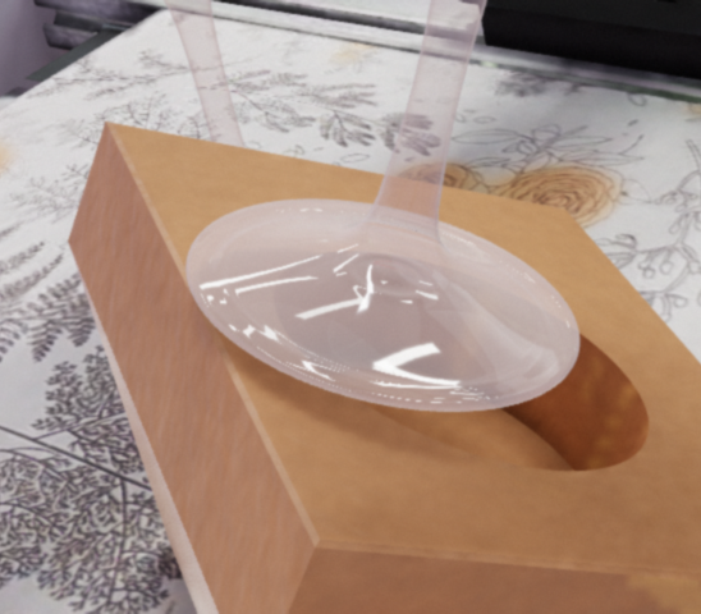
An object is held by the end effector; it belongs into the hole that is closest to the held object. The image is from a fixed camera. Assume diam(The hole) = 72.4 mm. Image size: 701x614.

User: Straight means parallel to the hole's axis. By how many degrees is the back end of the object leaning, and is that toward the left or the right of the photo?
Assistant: 7°, toward the left.
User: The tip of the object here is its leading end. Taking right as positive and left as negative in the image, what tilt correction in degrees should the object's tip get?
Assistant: -7°
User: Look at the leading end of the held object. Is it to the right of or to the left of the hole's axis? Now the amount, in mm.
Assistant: Left, 16.5 mm
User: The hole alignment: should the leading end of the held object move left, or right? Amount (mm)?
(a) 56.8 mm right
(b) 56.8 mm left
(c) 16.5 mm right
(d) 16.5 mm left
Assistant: c
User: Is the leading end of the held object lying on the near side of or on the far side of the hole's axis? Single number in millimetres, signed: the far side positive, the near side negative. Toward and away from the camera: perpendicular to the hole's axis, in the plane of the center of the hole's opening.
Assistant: -11.4
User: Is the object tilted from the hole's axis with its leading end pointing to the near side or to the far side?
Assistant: Far side
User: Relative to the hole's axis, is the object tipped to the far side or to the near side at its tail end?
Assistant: Near side
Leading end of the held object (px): [383, 303]
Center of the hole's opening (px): [463, 352]
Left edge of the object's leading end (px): [193, 246]
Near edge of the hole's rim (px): [432, 438]
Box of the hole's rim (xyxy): [274, 251, 649, 470]
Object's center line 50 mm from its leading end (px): [450, 36]
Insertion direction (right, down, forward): [-0.33, 0.85, 0.41]
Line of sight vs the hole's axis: 66°
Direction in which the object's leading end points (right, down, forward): [-0.21, 0.86, 0.47]
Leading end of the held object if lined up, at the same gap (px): [479, 315]
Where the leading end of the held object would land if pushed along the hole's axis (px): [367, 341]
